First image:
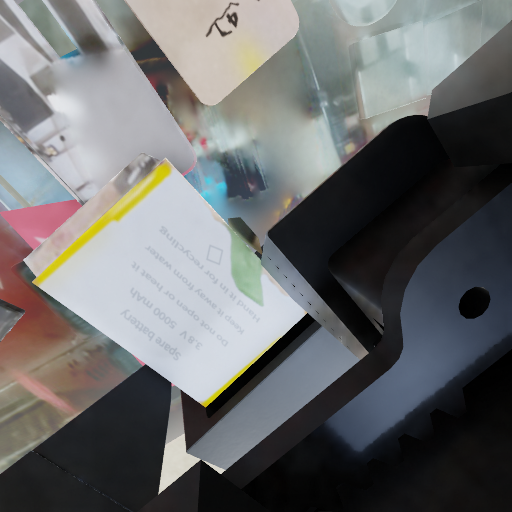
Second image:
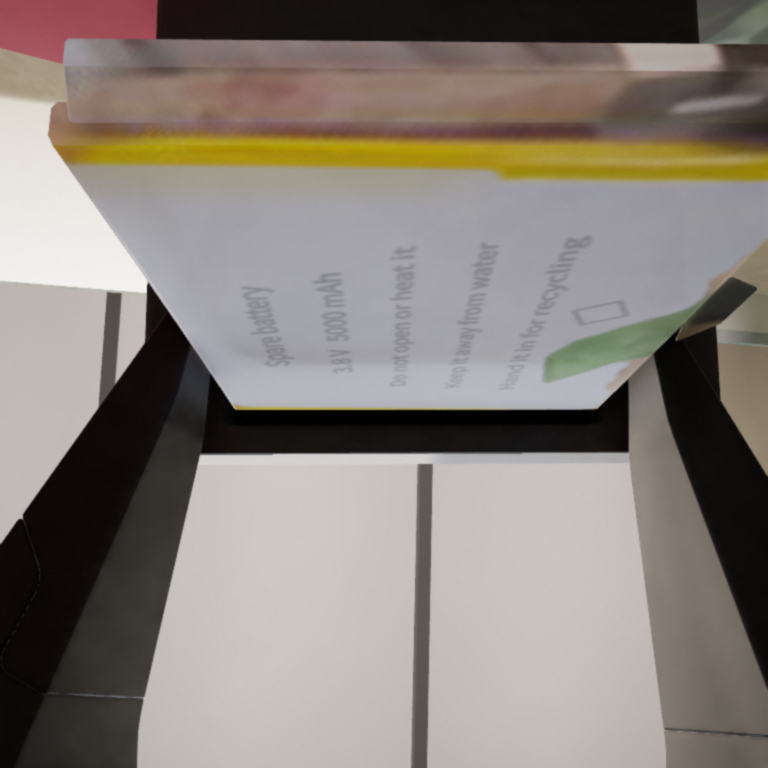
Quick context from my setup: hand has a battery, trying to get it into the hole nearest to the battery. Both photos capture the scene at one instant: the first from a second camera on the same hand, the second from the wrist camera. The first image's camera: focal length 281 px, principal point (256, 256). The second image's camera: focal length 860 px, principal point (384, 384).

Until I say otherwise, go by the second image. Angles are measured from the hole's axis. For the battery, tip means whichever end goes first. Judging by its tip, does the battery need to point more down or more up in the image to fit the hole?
up
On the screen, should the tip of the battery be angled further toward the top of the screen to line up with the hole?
Yes
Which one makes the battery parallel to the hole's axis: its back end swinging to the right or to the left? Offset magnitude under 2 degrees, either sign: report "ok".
ok
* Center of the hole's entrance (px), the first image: (259, 361)
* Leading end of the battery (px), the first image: (256, 358)
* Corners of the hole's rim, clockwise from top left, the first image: (204, 403), (309, 306), (318, 317), (207, 420)
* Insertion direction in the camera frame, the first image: [0.61, 0.64, 0.47]
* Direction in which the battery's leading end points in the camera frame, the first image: [0.64, 0.69, 0.35]
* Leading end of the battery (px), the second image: (415, 399)
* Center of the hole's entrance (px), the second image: (412, 399)
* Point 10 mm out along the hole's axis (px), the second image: (414, 391)
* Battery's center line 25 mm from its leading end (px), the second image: (421, 353)
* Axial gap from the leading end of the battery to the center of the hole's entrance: 3.0 mm
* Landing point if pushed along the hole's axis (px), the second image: (414, 401)
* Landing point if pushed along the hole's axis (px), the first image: (260, 361)
